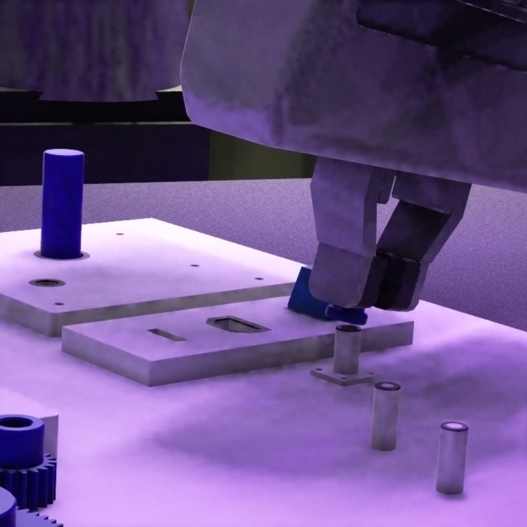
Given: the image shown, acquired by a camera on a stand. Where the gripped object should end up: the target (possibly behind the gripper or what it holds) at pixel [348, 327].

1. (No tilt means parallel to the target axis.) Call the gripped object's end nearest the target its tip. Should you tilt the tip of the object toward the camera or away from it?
away

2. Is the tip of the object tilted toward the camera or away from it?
toward

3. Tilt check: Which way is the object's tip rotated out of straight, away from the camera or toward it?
The tip is rotated 7° toward the camera.

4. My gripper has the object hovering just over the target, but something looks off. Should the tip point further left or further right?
Further right.

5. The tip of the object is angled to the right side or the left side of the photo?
It is angled to the left side.

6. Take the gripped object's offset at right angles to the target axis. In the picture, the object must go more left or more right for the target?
More right
